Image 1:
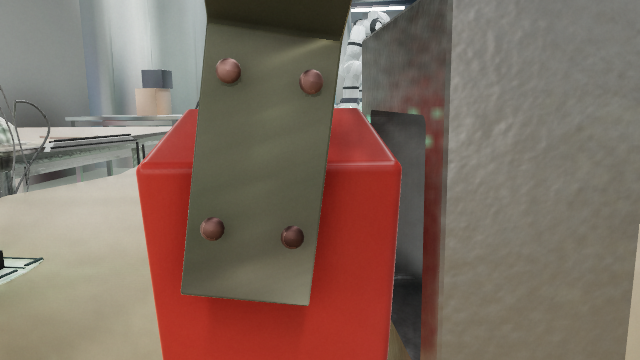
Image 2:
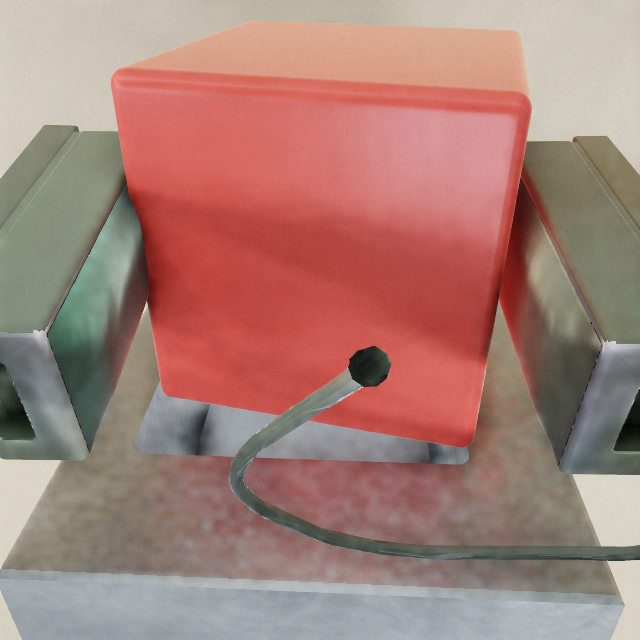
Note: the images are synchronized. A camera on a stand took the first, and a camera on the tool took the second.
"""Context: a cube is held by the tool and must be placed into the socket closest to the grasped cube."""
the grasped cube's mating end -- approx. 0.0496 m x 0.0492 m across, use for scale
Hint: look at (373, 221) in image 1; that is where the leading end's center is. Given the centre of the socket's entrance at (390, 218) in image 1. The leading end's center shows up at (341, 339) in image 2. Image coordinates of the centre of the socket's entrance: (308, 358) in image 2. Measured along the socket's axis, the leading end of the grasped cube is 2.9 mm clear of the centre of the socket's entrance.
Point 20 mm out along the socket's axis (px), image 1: (308, 221)
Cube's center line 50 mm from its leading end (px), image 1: (175, 228)
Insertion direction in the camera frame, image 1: [1.00, -0.03, 0.08]
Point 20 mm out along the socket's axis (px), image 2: (307, 261)
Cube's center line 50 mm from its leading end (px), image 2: (348, 45)
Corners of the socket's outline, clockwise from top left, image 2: (200, 287), (433, 293), (471, 464), (128, 453)
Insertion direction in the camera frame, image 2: [0.00, 0.85, 0.53]
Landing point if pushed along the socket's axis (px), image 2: (341, 352)
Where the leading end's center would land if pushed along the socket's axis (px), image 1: (384, 221)
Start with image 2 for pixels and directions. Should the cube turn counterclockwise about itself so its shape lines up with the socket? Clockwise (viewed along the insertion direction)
Yes
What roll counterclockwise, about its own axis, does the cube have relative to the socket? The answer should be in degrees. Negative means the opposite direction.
-11
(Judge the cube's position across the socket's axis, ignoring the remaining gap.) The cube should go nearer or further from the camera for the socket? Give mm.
Nearer, 2.1 mm.
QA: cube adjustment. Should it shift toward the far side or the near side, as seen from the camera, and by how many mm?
Near side, 2.1 mm
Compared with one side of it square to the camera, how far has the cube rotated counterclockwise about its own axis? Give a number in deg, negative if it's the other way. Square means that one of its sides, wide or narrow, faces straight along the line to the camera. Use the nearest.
-12
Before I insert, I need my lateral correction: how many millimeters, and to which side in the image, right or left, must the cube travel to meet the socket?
6.1 mm, left
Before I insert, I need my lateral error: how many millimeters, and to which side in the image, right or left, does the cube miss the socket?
6.1 mm, right
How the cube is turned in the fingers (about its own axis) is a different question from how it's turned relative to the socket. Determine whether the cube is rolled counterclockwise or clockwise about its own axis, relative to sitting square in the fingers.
Clockwise
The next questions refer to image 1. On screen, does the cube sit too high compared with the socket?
No
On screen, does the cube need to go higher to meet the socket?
Yes
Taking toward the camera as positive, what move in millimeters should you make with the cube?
6.4 mm
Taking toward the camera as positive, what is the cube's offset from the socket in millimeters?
-6.4 mm
